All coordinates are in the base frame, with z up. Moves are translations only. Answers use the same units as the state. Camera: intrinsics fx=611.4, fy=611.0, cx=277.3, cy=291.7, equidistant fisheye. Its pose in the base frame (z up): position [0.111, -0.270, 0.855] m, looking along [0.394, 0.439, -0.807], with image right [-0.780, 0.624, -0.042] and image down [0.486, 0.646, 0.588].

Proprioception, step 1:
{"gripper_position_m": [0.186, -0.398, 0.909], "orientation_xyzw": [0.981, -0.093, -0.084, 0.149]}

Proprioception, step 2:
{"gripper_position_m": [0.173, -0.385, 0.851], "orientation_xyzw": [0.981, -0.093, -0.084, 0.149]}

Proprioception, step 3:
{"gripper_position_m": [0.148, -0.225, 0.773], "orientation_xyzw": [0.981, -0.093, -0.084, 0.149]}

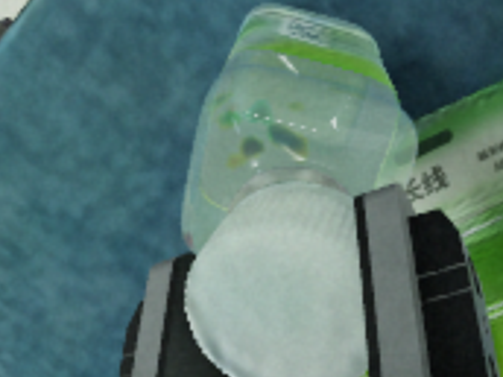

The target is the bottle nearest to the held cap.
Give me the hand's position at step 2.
[0.173, -0.385, 0.851]
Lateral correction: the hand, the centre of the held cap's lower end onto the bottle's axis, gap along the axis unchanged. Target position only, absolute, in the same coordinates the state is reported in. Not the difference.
[0.158, -0.216, 0.773]
